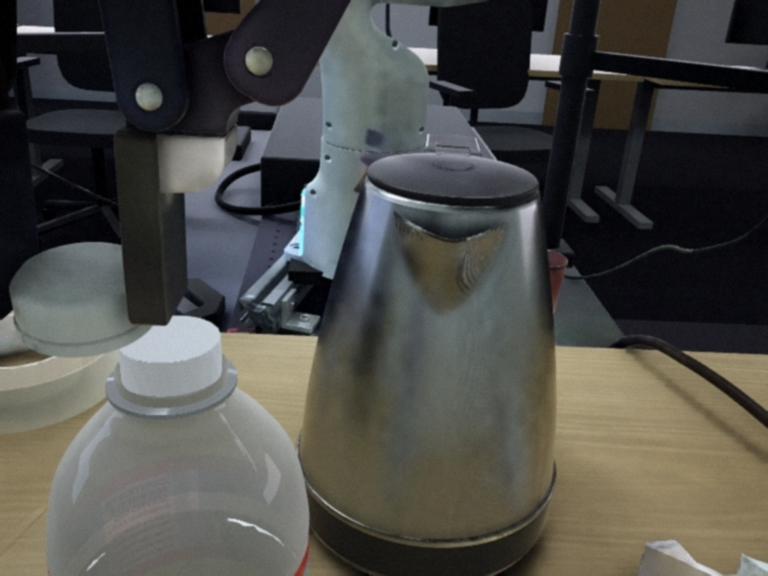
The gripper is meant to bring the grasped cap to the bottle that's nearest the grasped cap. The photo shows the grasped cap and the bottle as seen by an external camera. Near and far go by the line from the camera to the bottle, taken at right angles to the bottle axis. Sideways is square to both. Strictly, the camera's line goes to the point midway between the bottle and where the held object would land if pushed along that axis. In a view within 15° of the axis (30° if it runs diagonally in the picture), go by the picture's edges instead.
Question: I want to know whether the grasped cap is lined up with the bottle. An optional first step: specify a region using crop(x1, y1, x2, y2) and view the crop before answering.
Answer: crop(0, 140, 360, 500)
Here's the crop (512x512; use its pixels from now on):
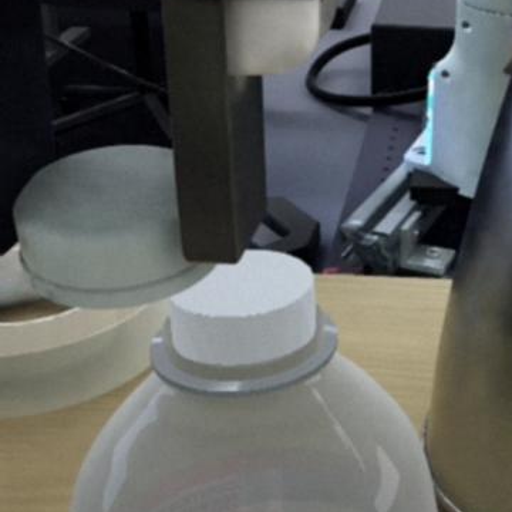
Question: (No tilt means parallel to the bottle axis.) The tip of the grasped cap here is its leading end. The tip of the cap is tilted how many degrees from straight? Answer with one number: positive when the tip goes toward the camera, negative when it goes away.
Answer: -8°
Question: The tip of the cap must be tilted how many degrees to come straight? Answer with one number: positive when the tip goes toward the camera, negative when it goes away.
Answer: +8°
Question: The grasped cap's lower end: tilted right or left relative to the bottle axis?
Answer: right
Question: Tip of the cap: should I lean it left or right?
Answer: Left.
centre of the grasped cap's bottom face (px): (127, 252)
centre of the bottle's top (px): (241, 280)
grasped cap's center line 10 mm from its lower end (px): (117, 195)
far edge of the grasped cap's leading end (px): (125, 204)
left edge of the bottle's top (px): (165, 289)
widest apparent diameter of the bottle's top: 148 px
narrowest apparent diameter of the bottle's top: 66 px
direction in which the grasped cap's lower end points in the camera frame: [-0.07, 0.85, 0.53]
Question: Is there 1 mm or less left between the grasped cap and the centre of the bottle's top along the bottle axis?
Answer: no
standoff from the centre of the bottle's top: 7 mm
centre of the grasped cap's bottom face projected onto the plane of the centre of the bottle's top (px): (132, 292)
